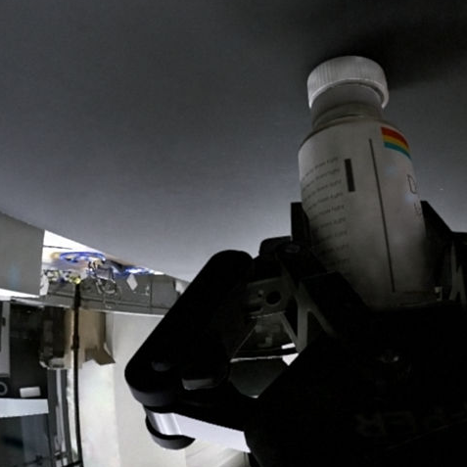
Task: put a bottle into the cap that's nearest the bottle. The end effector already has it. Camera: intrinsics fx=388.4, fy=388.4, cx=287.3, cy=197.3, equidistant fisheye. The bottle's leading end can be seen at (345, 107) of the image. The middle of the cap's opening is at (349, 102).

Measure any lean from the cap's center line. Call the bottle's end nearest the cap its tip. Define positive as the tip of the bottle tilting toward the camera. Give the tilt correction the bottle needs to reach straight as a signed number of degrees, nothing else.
6
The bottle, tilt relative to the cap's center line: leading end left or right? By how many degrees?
Left, 1 degree
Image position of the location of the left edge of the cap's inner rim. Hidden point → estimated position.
(314, 107)
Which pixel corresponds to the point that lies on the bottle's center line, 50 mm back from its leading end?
(360, 200)
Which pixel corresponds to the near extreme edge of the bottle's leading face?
(342, 84)
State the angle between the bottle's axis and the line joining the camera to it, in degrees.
53 degrees
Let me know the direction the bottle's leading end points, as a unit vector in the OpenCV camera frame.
[-0.05, -0.91, 0.42]
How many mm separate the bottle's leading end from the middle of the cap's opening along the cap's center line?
3 mm
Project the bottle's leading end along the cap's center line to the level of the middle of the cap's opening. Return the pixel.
(345, 102)
